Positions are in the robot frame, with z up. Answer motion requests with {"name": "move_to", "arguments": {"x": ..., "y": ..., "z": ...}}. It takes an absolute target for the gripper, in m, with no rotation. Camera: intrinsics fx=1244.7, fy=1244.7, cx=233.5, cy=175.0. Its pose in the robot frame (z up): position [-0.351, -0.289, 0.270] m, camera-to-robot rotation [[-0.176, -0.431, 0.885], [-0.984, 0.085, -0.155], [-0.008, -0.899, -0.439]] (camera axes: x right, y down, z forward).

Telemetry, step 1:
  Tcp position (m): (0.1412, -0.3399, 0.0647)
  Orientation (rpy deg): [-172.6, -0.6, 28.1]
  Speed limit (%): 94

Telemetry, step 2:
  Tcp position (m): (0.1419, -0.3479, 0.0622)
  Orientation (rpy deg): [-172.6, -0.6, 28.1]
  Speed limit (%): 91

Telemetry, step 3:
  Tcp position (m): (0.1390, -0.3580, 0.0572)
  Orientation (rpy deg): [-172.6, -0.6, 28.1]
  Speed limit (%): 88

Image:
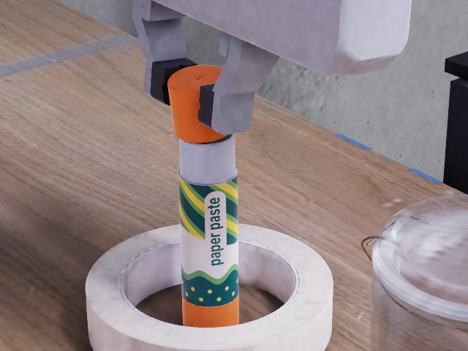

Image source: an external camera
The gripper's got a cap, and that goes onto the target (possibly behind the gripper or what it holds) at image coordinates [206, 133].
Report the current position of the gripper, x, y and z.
(0.1390, -0.3580, 0.0572)
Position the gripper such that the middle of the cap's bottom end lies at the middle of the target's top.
{"name": "move_to", "arguments": {"x": 0.1373, "y": -0.3588, "z": 0.0551}}
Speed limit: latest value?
88%
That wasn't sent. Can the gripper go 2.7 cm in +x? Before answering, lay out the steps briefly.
Now at (0.1390, -0.3580, 0.0572)
Move by (0.0270, 0.0000, 0.0000)
x: 0.1390 + 0.0270 = 0.1660
y: -0.3580 + 0.0000 = -0.3580
z: 0.0572 + 0.0000 = 0.0572
Answer: {"name": "move_to", "arguments": {"x": 0.1660, "y": -0.3580, "z": 0.0572}}
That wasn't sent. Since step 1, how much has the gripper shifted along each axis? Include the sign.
(-0.0022, -0.0181, -0.0075)
